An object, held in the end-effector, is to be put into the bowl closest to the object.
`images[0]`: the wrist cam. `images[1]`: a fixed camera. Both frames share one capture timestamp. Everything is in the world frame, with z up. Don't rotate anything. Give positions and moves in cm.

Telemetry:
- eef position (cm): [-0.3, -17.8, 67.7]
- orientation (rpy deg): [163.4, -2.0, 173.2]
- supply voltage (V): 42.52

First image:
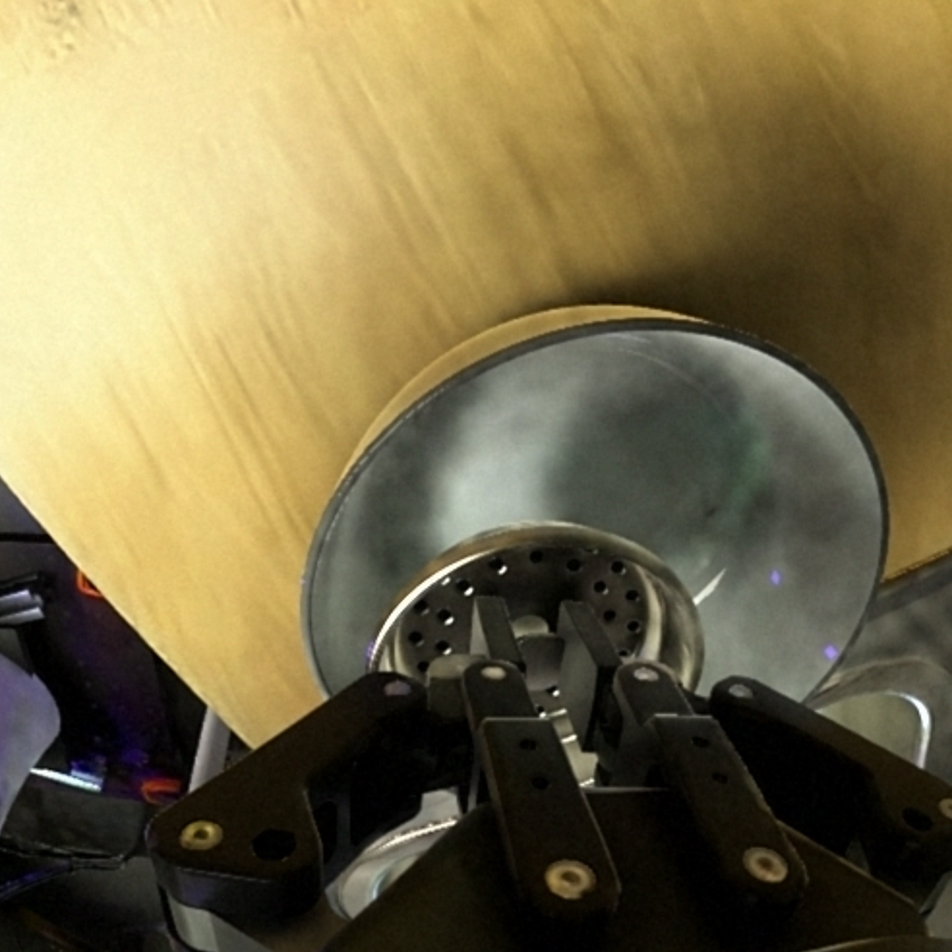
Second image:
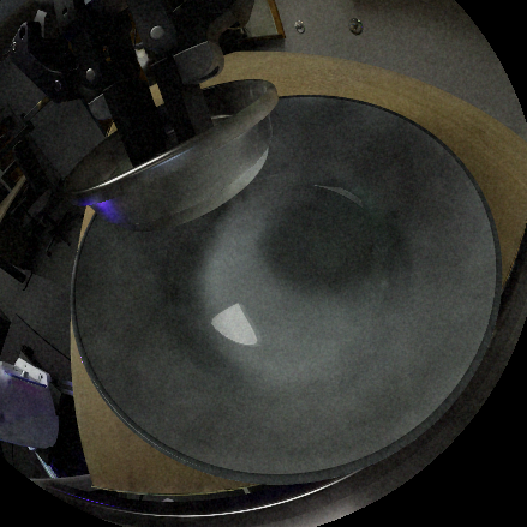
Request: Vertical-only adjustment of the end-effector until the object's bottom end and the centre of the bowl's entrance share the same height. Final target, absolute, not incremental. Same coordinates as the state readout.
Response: [-0.3, -17.8, 67.1]
